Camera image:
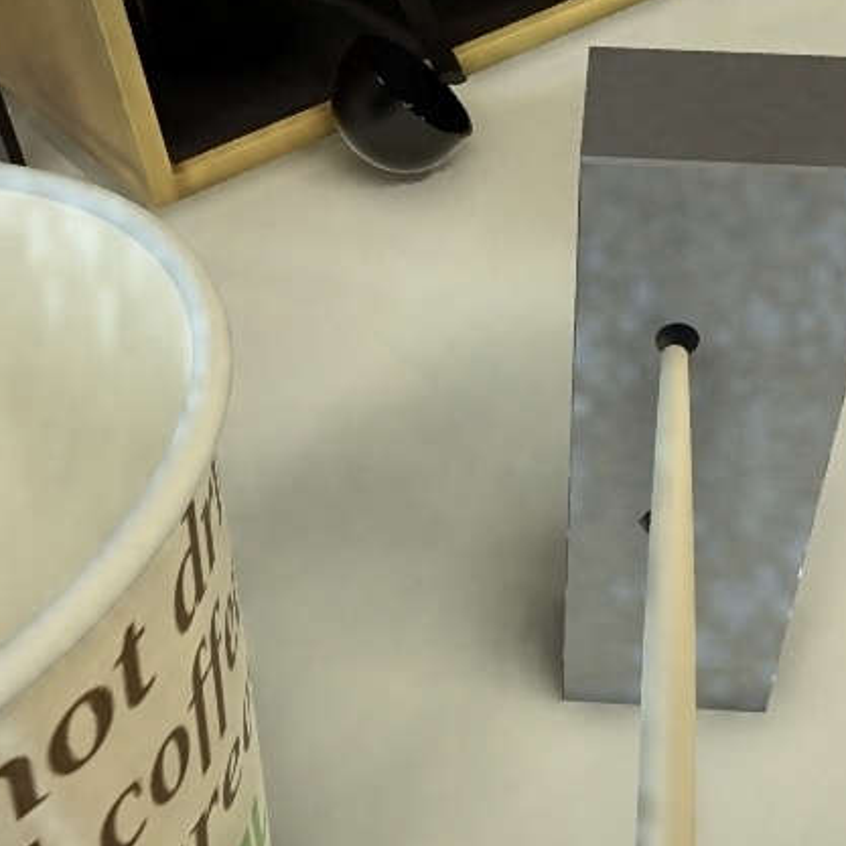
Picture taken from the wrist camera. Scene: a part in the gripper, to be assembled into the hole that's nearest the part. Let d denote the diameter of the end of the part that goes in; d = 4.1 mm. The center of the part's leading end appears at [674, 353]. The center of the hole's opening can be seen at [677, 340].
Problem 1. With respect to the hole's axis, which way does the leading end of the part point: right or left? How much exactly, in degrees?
right, 2°
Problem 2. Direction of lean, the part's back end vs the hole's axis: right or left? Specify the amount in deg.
left, 2°
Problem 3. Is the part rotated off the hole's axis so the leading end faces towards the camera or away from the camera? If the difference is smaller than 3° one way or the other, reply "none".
none
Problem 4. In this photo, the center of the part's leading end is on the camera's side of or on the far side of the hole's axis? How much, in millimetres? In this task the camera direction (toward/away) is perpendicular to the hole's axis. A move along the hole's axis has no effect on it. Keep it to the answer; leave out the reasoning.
far side, 2 mm
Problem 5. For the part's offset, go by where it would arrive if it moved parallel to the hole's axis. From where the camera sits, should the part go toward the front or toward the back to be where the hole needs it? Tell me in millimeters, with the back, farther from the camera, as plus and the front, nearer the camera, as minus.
-2 mm
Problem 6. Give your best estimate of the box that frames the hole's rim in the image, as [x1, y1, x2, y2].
[654, 322, 699, 357]
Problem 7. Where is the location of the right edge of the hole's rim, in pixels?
[699, 339]
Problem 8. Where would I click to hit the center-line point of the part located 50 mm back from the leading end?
[668, 678]
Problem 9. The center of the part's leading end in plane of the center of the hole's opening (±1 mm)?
yes
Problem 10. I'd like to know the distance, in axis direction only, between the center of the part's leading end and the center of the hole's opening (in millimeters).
0 mm
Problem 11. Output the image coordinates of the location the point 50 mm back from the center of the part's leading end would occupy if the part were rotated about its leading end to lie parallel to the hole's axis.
[683, 683]
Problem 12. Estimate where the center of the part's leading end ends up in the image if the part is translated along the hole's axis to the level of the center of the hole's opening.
[674, 352]
